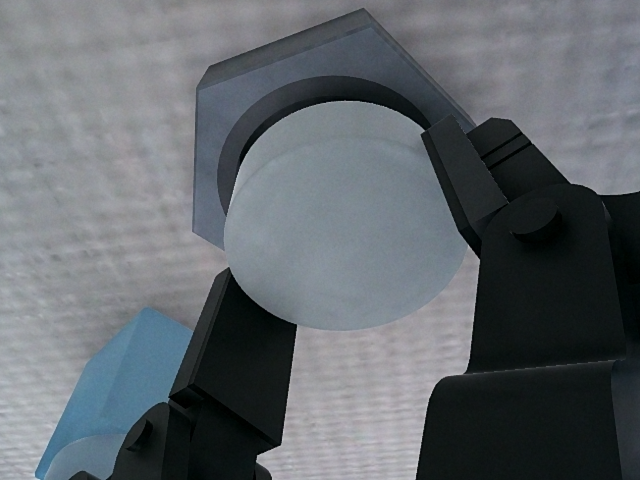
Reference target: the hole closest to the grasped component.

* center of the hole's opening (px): (331,190)
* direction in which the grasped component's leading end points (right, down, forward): [-0.02, -0.62, 0.79]
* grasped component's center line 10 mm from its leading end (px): (344,228)

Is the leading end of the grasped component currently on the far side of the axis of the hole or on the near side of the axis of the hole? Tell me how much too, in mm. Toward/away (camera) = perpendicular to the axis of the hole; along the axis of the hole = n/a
7 mm to the near side

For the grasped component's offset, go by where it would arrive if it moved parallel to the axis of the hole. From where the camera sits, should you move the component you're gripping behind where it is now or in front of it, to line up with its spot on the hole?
Behind
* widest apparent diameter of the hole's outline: 192 px
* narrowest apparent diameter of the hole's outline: 167 px
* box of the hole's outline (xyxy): [234, 96, 427, 262]
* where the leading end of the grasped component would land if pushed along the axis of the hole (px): (337,167)
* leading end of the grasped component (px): (341,203)
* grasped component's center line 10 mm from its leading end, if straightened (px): (344,228)
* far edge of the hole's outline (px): (338,263)
